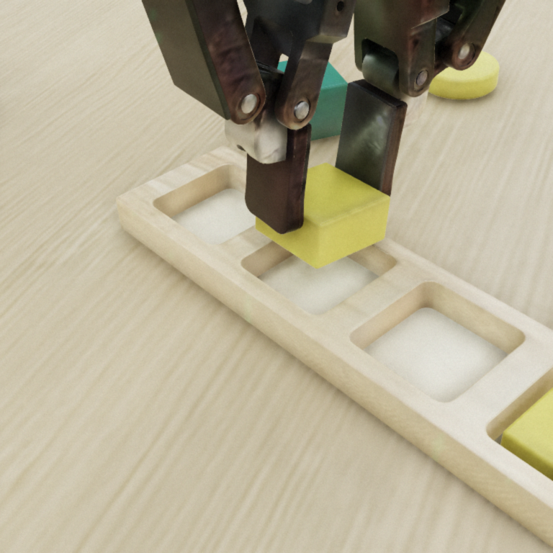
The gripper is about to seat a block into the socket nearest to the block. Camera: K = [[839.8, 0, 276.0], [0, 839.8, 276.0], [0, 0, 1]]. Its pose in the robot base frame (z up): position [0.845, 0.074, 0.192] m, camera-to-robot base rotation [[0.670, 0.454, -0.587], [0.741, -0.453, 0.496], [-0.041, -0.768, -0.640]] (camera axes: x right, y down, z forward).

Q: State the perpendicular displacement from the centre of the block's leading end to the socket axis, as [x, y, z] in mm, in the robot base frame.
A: [3.3, -4.1, 0.0]
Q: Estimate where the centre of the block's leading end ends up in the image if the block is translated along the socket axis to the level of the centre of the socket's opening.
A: x=319, y=252
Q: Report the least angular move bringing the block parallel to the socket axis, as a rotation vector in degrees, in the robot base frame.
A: [8, 1, 0]
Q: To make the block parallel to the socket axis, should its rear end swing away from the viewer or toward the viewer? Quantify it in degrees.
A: Toward, 6°
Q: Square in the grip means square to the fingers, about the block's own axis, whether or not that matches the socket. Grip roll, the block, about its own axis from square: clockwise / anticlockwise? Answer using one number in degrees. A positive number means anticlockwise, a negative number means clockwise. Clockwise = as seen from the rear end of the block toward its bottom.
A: +3
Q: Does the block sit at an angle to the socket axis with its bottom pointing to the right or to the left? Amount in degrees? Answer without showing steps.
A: Left, 5°
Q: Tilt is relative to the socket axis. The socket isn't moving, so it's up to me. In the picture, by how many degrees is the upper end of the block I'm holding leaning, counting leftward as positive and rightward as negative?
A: -5°
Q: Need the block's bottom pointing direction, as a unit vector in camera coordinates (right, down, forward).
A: [-0.06, 0.83, 0.56]
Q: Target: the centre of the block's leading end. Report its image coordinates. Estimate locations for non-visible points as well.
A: x=319, y=234
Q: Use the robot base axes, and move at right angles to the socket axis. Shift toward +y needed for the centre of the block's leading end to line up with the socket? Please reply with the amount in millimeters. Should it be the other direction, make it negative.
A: -4.1
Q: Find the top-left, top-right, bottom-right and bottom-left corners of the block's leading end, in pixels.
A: x=253, y=229, x=322, y=202, x=385, y=240, x=316, y=271
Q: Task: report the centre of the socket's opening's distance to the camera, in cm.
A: 28.3 cm
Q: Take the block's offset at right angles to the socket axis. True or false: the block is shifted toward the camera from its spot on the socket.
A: False
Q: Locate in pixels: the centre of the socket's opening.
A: x=317, y=262
